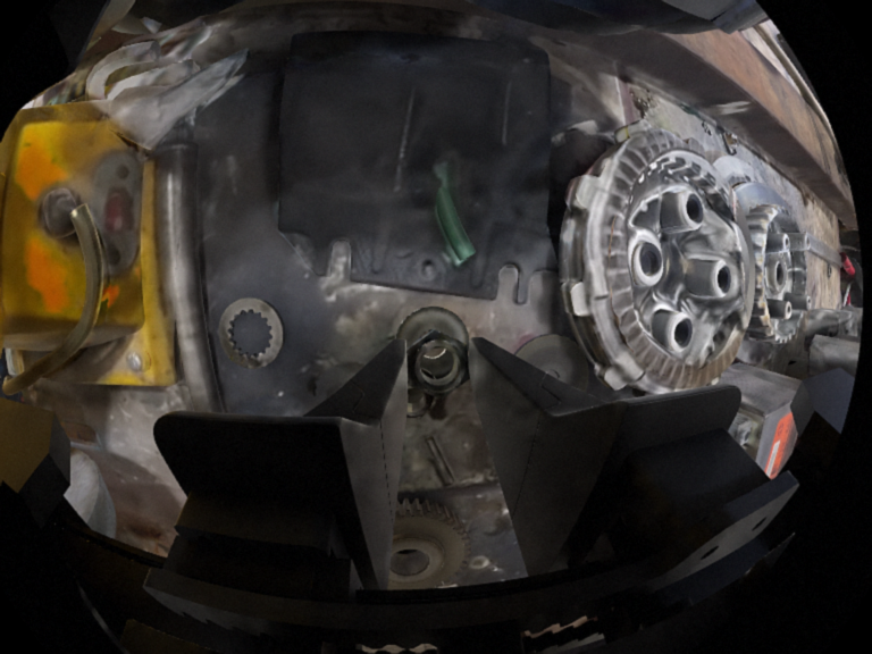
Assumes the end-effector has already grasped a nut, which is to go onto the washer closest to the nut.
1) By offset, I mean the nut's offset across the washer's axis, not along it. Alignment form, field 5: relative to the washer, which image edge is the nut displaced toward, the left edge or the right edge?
Left edge
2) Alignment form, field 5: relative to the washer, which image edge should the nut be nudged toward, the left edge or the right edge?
Right edge
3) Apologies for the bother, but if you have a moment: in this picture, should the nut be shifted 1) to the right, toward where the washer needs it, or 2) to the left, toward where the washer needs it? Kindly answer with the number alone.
1
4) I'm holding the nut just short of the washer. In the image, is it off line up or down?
down
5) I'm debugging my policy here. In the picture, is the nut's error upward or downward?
Downward
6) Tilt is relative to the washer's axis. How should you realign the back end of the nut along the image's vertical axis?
Tilt it down
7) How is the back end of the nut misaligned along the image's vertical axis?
Tilted up
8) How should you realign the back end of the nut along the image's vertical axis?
Tilt it down
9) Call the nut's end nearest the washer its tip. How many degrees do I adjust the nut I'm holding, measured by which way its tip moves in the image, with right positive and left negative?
-5.4°
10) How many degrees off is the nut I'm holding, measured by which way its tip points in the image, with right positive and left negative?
5.4°
